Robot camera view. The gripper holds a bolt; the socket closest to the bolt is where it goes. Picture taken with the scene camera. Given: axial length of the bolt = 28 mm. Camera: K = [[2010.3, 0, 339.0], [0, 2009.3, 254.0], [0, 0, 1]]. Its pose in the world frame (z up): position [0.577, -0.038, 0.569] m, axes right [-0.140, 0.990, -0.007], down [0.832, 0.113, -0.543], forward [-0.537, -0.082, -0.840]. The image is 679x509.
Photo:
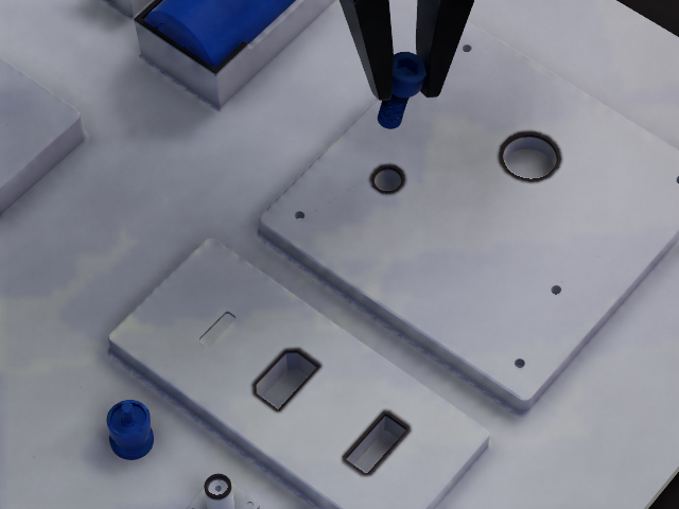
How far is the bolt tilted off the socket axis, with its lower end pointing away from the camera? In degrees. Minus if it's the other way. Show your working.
Lower end at [388, 120]
20 mm back along its center line: [401, 82]
If it were straight, that would be at [389, 82]
The difference has a component of 0.5 px away from the camera
At about 2.52 px/mm, that's 0.5 / 2.52 = 0.2 mm
Its tail end leans asin(0.2 / 20) = 1° that way, so its lower end points toward the camera
So: -1

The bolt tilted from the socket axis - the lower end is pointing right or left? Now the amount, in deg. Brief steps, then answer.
Lower end at [388, 120]
20 mm back along its center line: [401, 82]
If it were straight, that would be at [389, 82]
The difference has a component of 12.1 px right
At about 3.18 px/mm, that's 12.1 / 3.18 = 3.8 mm
Its tail end leans asin(3.8 / 20) = 11° that way, so its lower end points left
So: Left, 11°

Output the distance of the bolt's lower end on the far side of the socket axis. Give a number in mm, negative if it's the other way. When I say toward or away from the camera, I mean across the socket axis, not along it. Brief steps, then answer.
Lower end at [388, 120], socket at [387, 179]
Gap along the axis ≈ 30.7 mm
Pushed straight in, it lands at [387, 175]
Its miss has a component of 3.8 px away from the camera
Scale that way ≈ 2.44 px/mm
Offset = 3.8 / 2.44 = 1.6 mm
So: 1.6

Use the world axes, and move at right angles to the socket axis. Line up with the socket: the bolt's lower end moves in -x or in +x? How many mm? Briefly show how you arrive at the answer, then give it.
Move right ≈ 0.0 mm, along [-0.11, 0.99, 0.00]
Move away from the camera ≈ -1.6 mm, along [-0.99, -0.11, 0.00]
x: 0.0 × -0.11 + -1.6 × -0.99 = 1.6 mm
So: +x, 1.6 mm

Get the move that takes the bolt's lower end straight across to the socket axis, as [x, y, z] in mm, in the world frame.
[1.6, 0.2, 0.0]

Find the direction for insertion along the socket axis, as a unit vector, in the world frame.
[0.00, 0.00, -1.00]

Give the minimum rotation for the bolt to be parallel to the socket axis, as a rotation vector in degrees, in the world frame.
[11, 2, 0]

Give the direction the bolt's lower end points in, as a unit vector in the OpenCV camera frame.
[-0.18, 0.54, 0.82]

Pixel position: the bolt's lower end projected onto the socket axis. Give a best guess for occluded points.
[389, 124]

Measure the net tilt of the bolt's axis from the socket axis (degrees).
11°
